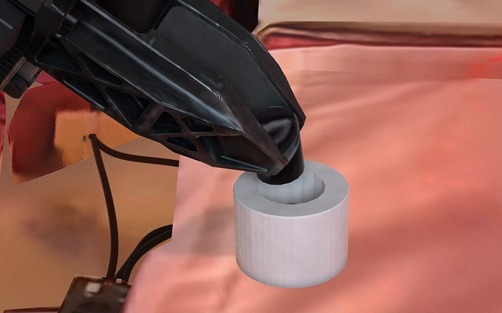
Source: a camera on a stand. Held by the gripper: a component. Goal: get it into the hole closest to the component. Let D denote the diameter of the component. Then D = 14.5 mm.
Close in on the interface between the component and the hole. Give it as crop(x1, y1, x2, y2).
crop(180, 70, 360, 250)
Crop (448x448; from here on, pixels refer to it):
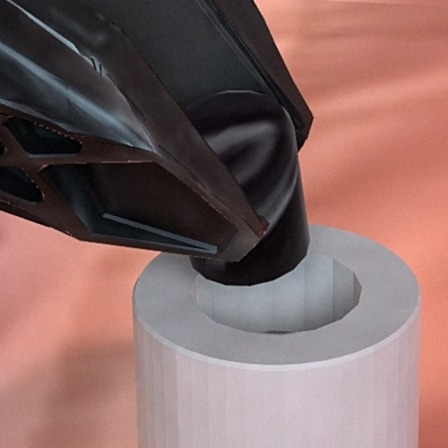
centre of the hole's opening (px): (276, 290)
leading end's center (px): (248, 246)
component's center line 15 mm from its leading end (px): (233, 148)
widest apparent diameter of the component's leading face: 123 px
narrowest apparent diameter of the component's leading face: 76 px
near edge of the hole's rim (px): (277, 334)
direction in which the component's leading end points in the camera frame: [0.14, 0.78, 0.62]
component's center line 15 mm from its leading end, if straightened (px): (247, 135)
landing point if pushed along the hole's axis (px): (249, 286)

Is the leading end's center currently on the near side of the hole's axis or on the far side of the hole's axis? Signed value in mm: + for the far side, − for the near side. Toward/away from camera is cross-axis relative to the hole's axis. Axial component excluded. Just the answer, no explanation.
1.0

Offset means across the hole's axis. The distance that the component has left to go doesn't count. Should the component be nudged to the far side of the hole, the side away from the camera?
No

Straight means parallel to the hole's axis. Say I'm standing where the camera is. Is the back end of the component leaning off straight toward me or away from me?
Toward

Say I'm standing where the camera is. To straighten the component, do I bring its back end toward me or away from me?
Away

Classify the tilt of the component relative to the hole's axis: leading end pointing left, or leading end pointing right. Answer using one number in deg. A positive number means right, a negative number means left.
6

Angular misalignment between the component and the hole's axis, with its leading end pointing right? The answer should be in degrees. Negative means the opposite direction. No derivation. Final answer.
6
